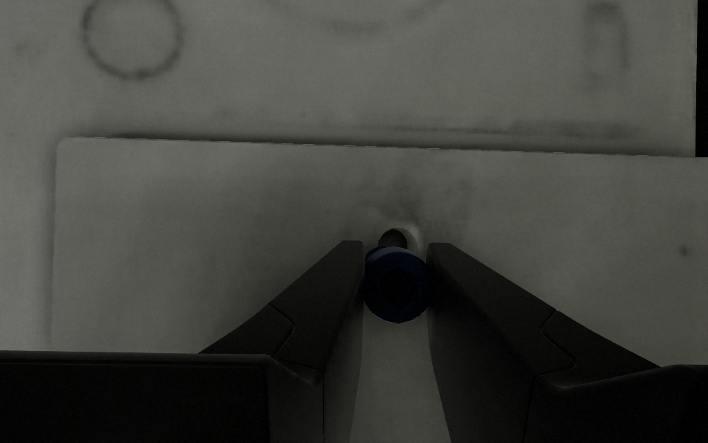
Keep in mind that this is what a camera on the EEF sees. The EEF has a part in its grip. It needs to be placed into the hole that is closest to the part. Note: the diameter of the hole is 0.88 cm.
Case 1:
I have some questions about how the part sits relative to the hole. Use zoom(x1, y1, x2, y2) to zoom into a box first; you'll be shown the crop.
zoom(320, 170, 460, 310)
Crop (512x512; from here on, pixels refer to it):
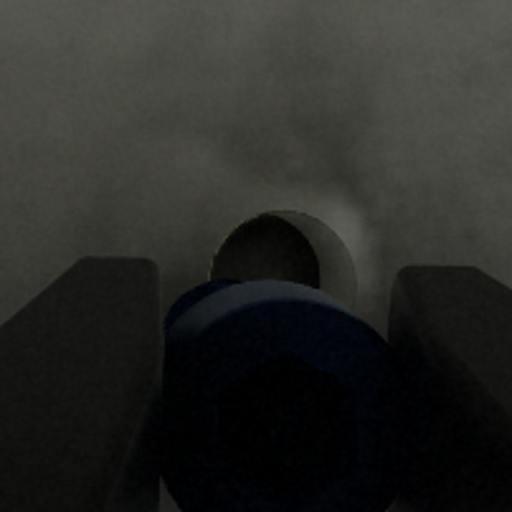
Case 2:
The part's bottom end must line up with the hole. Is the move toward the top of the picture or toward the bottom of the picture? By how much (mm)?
3.5 mm up
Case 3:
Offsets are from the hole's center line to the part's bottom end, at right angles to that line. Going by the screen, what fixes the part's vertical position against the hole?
Bring it higher
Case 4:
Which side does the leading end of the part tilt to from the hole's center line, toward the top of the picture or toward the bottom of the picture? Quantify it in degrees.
5 deg up
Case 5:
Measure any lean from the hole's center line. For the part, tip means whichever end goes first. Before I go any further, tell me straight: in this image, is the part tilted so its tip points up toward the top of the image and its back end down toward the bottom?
Yes
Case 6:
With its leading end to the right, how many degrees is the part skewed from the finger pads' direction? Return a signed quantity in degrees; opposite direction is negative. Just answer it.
-3
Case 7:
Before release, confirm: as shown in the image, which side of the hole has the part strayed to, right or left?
Left
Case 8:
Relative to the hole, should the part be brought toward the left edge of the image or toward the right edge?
It should be brought toward the right edge.
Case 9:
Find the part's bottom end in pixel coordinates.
(224, 344)
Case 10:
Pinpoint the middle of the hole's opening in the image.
(282, 285)
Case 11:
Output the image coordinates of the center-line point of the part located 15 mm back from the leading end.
(254, 386)
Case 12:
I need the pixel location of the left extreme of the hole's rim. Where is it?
(209, 285)
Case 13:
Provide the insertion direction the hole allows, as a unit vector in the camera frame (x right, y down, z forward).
[-0.07, 0.01, 1.00]
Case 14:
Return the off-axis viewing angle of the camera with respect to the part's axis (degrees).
10
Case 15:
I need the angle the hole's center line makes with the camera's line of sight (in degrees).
8
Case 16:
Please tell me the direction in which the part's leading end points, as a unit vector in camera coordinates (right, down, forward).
[-0.06, -0.07, 1.00]
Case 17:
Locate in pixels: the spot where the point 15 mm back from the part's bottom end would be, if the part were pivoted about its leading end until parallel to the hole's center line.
(255, 361)
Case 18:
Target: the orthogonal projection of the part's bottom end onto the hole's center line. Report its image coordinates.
(286, 285)
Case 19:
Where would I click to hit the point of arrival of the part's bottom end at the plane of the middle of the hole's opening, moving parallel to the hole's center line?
(220, 343)
